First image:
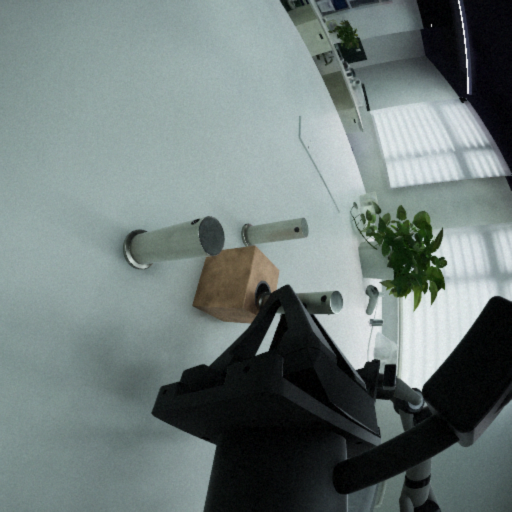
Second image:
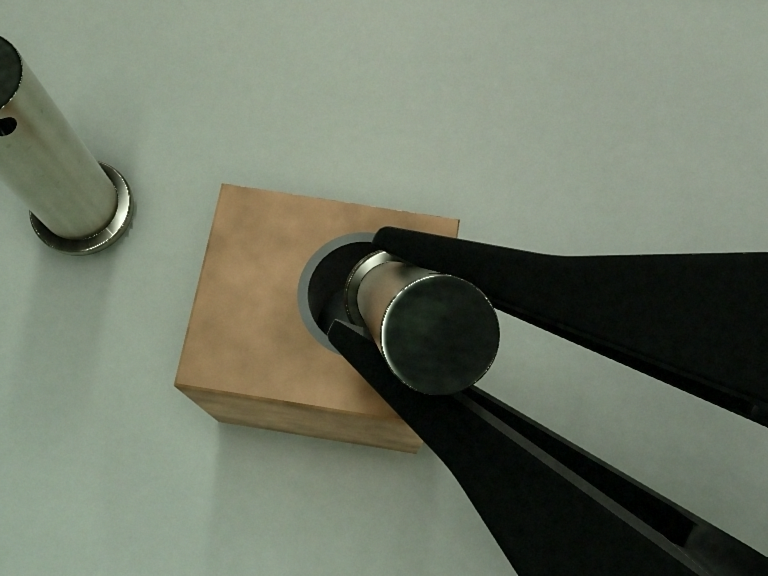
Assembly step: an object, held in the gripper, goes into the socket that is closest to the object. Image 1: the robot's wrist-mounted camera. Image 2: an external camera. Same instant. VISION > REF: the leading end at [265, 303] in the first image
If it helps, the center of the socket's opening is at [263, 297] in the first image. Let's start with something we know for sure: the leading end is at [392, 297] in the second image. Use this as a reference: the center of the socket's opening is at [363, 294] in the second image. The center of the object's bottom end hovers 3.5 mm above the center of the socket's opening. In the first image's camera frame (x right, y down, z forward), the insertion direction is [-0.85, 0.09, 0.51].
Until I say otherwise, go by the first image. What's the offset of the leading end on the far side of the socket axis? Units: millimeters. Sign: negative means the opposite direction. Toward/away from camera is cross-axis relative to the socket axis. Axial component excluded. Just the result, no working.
-2.7

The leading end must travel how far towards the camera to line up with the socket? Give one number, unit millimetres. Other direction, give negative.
-2.7

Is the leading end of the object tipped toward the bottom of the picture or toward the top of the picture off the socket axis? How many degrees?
Down, 1°

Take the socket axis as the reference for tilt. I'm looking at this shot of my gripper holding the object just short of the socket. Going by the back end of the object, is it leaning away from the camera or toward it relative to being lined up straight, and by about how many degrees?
Toward the camera, 21°

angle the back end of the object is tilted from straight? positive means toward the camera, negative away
+21°
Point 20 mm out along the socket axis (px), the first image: [287, 296]
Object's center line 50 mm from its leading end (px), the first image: [319, 303]
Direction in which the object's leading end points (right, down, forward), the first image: [-0.61, 0.15, 0.78]
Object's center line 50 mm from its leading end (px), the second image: [425, 324]
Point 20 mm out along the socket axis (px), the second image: [362, 259]
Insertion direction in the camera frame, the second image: [-0.02, 0.30, 0.95]
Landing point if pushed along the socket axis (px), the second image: [391, 302]
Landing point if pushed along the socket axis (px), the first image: [261, 303]
